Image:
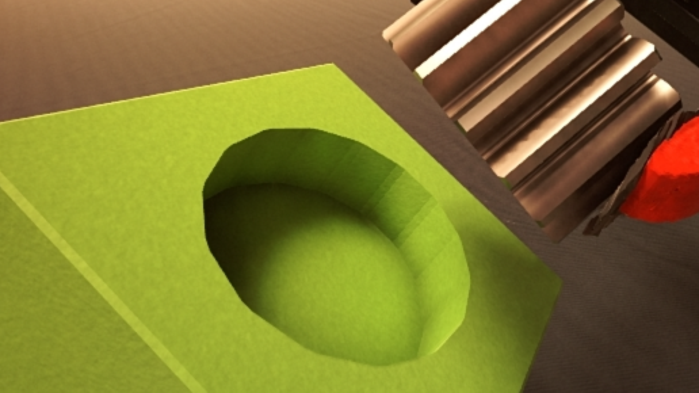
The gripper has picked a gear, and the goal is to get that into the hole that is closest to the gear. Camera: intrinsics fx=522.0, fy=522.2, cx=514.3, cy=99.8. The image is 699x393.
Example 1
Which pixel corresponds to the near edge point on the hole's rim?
[268, 325]
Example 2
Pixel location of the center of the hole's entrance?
[355, 228]
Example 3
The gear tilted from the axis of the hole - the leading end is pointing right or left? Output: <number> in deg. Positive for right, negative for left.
-11
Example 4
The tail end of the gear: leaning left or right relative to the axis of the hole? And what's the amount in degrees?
right, 11°
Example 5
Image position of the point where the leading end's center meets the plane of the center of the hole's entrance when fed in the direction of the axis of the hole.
[387, 235]
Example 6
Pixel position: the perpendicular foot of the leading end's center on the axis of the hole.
[436, 127]
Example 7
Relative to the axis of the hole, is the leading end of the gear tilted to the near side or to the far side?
near side
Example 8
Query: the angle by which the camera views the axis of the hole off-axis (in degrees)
51°
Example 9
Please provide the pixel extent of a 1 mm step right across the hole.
6.0
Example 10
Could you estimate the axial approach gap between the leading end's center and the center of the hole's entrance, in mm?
24 mm
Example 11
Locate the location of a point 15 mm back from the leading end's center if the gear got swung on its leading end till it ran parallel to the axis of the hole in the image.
[527, 70]
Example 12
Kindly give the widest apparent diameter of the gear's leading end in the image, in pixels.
272 px
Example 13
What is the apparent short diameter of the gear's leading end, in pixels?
4 px
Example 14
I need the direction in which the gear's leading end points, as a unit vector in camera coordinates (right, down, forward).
[-0.77, 0.63, -0.11]
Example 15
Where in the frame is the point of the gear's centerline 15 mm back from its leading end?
[540, 80]
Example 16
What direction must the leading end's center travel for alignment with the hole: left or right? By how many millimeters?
left, 5 mm
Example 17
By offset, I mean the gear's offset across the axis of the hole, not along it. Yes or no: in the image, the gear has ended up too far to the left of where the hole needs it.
No
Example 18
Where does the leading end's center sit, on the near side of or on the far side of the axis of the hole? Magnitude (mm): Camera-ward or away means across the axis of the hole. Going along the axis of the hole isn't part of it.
far side, 4 mm
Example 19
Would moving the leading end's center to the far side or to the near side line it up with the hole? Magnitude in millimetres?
near side, 4 mm
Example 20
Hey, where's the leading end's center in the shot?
[468, 139]
